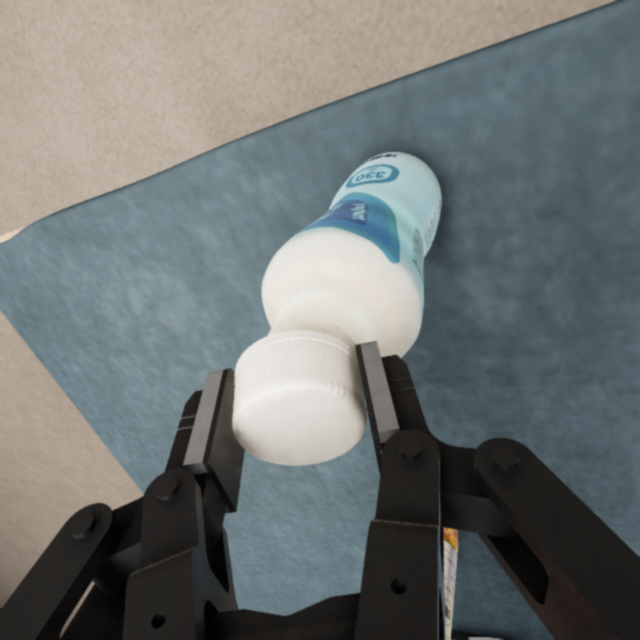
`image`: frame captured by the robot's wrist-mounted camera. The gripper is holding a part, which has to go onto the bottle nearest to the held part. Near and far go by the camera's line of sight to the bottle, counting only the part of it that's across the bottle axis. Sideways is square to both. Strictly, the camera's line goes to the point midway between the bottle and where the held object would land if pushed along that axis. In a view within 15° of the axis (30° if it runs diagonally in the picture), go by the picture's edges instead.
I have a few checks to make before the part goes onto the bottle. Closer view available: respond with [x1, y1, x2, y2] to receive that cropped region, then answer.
[220, 260, 430, 470]
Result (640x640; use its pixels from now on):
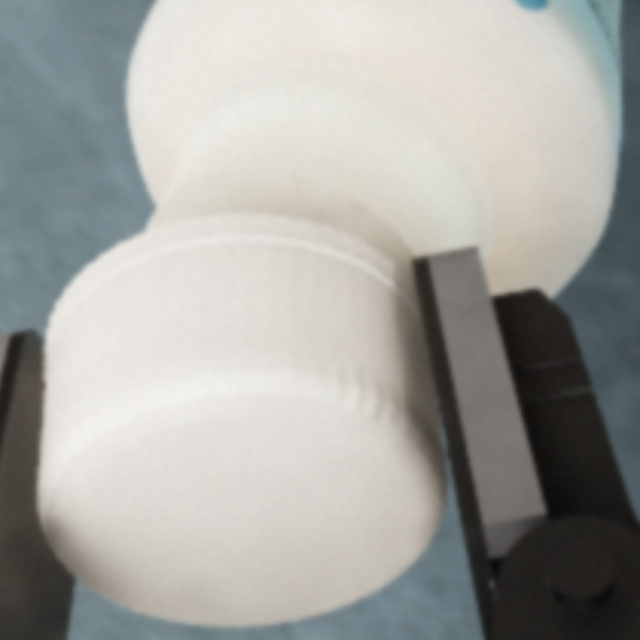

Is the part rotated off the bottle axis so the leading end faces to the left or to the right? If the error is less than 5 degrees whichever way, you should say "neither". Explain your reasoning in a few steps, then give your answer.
Leading end at [239, 352]
20 mm back along its center line: [245, 513]
If it were straight, that would be at [167, 490]
The difference has a component of 80.3 px to the right
At about 10.69 px/mm, that's 80.3 / 10.69 = 7.5 mm
Its rear end leans asin(7.5 / 20) = 22° that way, so its leading end points to the left
Answer: Left

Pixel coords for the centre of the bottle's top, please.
[284, 299]

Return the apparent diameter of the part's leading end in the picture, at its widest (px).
383 px

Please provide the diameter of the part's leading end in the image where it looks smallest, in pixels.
257 px

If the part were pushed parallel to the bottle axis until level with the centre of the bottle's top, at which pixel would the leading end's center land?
[269, 295]

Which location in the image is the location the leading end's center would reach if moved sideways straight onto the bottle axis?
[254, 357]
